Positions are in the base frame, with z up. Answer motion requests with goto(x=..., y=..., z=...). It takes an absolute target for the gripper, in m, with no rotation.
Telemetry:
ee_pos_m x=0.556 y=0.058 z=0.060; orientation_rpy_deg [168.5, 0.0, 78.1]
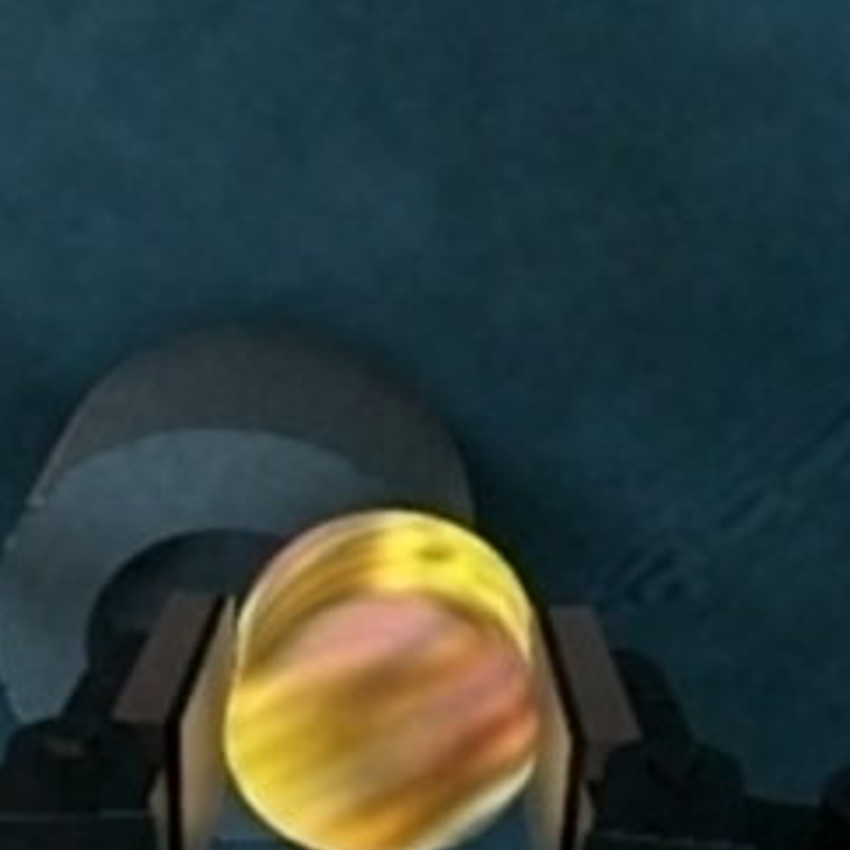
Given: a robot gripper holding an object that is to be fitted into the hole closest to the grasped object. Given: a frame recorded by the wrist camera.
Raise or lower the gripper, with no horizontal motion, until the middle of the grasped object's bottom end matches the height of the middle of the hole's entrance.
goto(x=0.556, y=0.058, z=0.047)
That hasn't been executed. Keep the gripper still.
goto(x=0.556, y=0.058, z=0.060)
